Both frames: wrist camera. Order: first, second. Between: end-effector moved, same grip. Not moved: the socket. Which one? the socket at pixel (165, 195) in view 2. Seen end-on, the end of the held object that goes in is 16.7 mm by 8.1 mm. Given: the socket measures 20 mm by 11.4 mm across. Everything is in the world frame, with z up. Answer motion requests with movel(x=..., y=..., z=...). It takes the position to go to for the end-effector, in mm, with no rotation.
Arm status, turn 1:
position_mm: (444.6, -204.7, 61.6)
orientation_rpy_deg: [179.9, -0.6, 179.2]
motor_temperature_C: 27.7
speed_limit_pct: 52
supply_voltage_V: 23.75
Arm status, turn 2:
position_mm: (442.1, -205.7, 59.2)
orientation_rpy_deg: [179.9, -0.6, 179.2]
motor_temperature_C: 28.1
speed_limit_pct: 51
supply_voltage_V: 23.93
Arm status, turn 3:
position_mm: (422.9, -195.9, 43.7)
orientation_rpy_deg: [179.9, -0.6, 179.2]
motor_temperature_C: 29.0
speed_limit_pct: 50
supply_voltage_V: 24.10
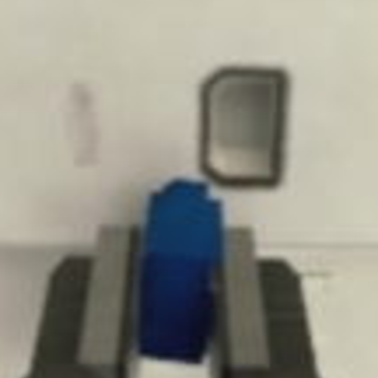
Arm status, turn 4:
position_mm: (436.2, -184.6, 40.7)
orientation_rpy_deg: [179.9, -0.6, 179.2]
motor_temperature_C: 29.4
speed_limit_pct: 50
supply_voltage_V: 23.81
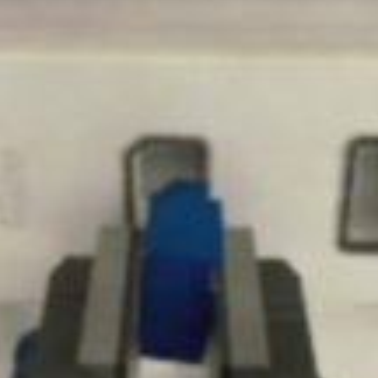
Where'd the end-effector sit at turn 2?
(442.1, -205.7, 59.2)

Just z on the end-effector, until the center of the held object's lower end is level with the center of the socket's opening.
movel(x=436.2, y=-184.6, z=35.9)
